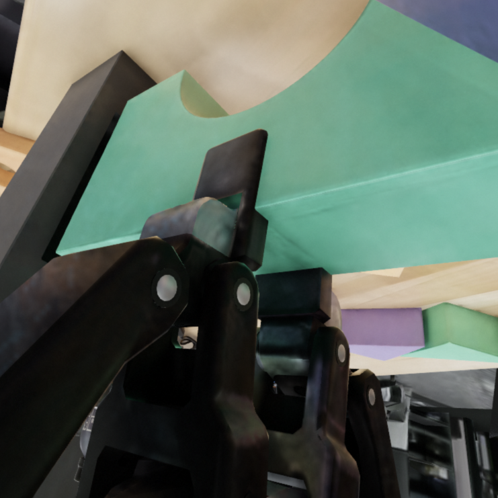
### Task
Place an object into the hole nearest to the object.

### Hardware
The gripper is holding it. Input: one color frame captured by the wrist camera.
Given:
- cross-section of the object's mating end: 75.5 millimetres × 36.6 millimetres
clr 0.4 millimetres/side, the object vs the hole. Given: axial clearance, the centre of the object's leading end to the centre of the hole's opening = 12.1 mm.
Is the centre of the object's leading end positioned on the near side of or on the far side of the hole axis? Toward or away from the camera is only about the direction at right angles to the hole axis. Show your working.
Leading end at (130, 190), hole at (117, 199)
Gap along the axis ≈ 12.1 mm
Pushed straight in, it lands at (112, 196)
Its miss has a component of 3.5 px to the near side
Scale that way ≈ 1.86 px/mm
Offset = 3.5 / 1.86 = 1.9 mm
Answer: Near side

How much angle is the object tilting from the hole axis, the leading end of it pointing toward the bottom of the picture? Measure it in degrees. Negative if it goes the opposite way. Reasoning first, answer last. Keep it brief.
Leading end at (130, 190)
50 mm back along its center line: (219, 160)
If it were straight, that would be at (219, 159)
The difference has a component of 1.0 px toward the bottom of the picture
At about 2.85 px/mm, that's 1.0 / 2.85 = 0.4 mm
Its tail end leans asin(0.4 / 50) = 0° that way
Answer: 0

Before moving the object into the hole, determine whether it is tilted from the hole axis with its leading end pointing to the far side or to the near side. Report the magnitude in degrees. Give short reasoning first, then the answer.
Leading end at (130, 190)
50 mm back along its center line: (219, 160)
If it were straight, that would be at (219, 159)
The difference has a component of 0.2 px to the near side
At about 1.7 px/mm, that's 0.2 / 1.7 = 0.1 mm
Its tail end leans asin(0.1 / 50) = 0° that way
Answer: 0°

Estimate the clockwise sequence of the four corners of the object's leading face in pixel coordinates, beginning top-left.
(127, 100), (181, 147), (133, 293), (54, 253)

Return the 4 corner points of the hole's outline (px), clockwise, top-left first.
(115, 111), (170, 157), (119, 299), (40, 259)

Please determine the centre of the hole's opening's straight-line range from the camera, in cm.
18.7 cm

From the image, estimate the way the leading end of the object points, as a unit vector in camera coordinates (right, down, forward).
[-0.78, 0.24, 0.58]
